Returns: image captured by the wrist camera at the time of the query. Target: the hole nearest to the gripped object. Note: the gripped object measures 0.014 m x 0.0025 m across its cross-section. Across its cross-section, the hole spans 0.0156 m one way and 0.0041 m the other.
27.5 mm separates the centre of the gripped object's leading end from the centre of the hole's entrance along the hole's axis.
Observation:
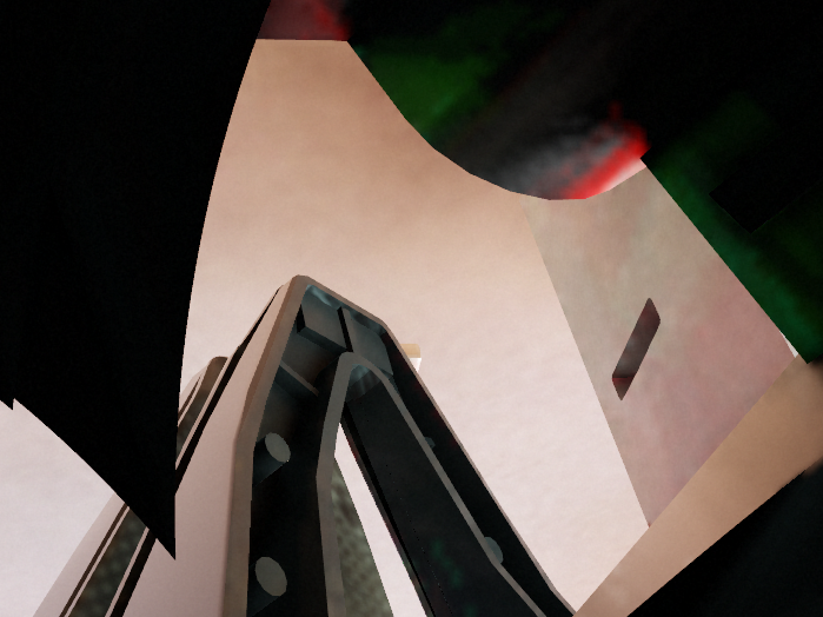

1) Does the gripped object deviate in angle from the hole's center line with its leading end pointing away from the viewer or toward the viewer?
Toward

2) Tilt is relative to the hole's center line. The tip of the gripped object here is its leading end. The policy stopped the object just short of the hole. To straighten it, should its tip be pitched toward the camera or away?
Its tip should be pitched away from the camera.

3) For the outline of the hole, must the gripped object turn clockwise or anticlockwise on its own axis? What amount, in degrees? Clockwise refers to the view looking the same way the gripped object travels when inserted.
Clockwise, 2 deg

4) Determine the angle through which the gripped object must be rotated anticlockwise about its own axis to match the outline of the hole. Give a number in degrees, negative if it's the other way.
-2

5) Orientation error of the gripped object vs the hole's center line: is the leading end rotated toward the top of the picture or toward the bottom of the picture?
Down

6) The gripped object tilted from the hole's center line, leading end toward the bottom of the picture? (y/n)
Yes

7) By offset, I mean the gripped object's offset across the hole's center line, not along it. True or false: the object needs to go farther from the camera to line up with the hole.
True

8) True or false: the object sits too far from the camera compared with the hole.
False

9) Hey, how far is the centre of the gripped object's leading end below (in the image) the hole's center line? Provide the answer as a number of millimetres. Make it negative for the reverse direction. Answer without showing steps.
-1
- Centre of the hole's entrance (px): (635, 351)
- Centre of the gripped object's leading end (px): (419, 358)
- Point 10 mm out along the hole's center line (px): (559, 355)
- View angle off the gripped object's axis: 76 deg
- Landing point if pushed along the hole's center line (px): (637, 346)
